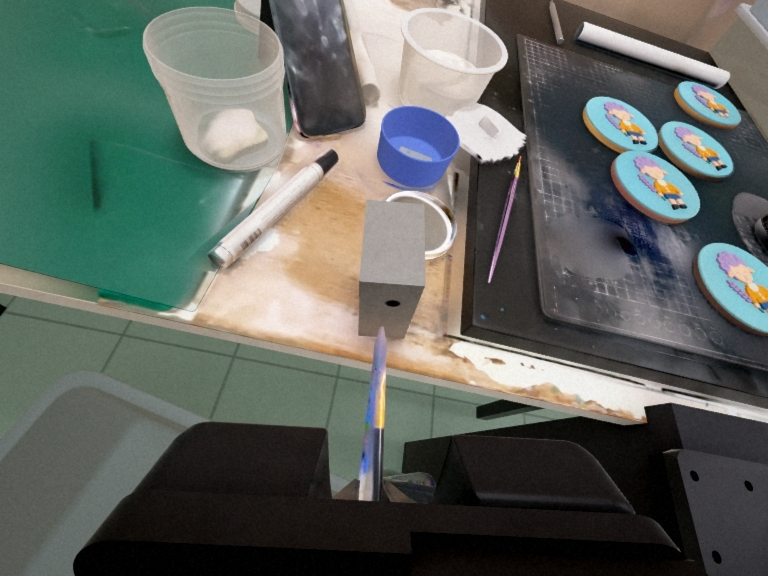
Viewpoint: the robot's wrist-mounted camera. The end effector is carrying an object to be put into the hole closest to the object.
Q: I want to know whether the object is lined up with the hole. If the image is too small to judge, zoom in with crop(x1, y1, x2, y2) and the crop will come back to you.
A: crop(310, 250, 450, 390)
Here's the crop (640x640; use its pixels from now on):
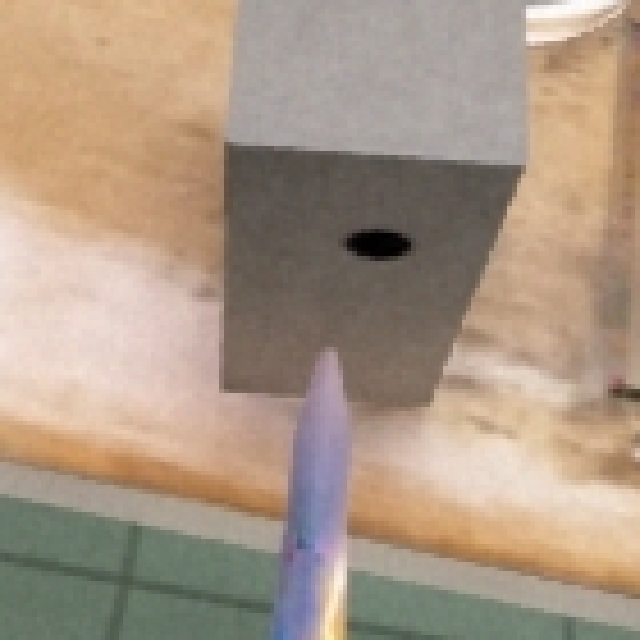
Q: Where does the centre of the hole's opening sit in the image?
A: [378, 244]
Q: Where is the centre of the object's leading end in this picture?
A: [328, 352]
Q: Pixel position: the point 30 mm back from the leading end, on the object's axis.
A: [309, 615]
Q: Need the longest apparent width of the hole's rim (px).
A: 66 px
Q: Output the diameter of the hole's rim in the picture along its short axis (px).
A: 28 px
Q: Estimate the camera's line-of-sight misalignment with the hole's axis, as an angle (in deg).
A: 65 degrees
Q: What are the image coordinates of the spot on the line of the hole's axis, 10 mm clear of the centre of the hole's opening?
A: [375, 317]
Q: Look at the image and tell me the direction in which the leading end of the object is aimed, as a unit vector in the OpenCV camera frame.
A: [0.06, -0.88, 0.46]
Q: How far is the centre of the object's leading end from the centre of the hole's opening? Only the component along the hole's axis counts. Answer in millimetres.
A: 18.3 mm
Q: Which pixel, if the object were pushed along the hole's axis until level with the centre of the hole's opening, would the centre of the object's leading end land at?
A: [335, 211]
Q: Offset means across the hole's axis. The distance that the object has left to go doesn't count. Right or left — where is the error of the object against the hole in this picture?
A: Left
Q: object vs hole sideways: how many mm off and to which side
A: 5.5 mm, left
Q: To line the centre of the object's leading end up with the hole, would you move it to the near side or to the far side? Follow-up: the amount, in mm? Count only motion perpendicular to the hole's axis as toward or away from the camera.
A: far side, 9.0 mm
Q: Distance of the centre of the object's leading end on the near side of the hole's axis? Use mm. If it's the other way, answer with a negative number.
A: 9.0
